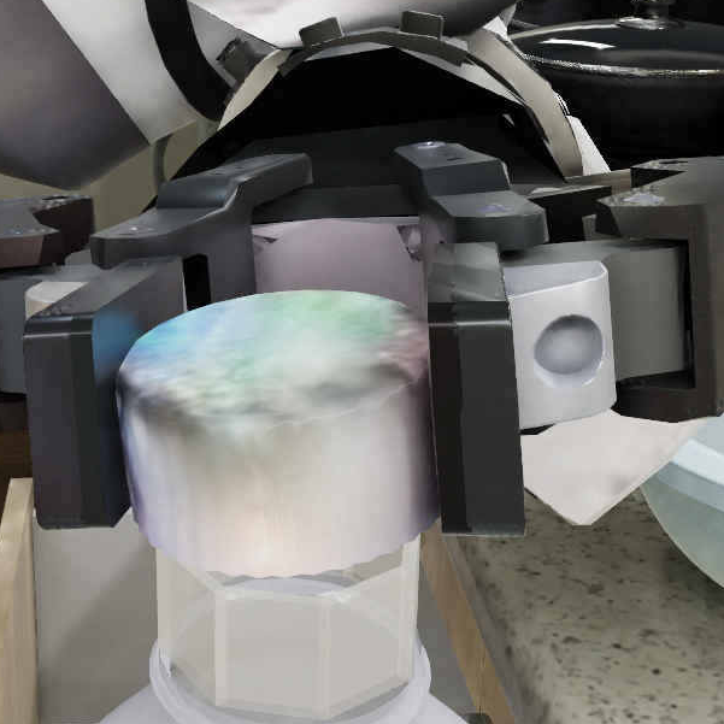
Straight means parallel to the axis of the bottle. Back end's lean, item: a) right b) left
b
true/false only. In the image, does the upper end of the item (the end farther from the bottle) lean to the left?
true
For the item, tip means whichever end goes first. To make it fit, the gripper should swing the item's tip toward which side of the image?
Left
